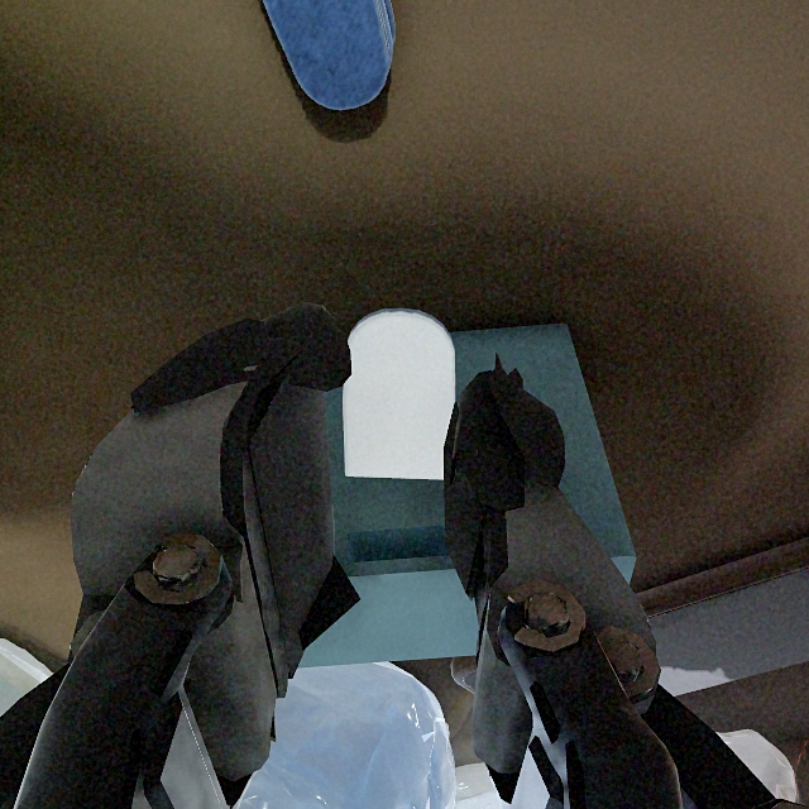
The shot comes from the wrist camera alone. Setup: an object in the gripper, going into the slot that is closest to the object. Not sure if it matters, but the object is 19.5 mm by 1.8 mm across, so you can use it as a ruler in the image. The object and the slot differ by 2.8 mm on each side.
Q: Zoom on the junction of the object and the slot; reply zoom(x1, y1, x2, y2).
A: zoom(210, 250, 590, 630)
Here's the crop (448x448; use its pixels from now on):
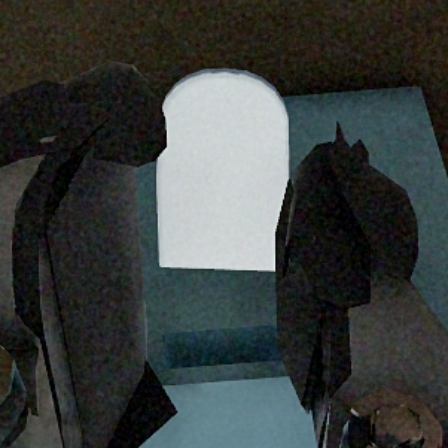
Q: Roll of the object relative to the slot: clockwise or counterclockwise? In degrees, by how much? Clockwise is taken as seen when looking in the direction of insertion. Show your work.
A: Across its leading end, its midline runs from [159, 263] to [282, 268]
Matched to the slot, that would run from [159, 267] to [282, 264]
So it's rolled about 4° clockwise
So: clockwise, 4°
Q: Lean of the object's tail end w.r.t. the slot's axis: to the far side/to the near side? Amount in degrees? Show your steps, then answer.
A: Leading end at [221, 265]
30 mm back along its center line: [224, 113]
If it were straight, that would be at [204, 124]
The difference has a component of 10.0 px to the far side
At about 4.95 px/mm, that's 10.0 / 4.95 = 2.0 mm
Its tail end leans asin(2.0 / 30) = 4° that way, so its leading end points to the near side
So: far side, 4°
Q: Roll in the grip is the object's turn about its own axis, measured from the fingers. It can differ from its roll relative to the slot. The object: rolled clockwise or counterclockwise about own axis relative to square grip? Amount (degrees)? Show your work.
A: Across its leading end, its midline runs from [159, 263] to [282, 268]
Square in the fingers, that would run from [159, 263] to [282, 268]
So it's rolled about 0°
So: 0°
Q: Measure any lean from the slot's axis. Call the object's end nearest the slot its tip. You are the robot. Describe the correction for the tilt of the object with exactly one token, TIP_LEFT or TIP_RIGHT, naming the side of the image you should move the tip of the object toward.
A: TIP_RIGHT
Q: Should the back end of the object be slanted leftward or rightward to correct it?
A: It should be slanted leftward.
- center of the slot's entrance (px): [232, 345]
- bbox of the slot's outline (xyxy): [161, 322, 306, 369]
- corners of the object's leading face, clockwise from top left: [160, 259], [282, 263], [282, 272], [159, 268]
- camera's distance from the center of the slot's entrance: 16.2 cm
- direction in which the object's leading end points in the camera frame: [-0.02, 0.75, 0.66]
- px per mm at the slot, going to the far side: 4.8
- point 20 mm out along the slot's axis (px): [224, 275]
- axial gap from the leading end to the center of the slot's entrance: 22.7 mm
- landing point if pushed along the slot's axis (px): [230, 347]
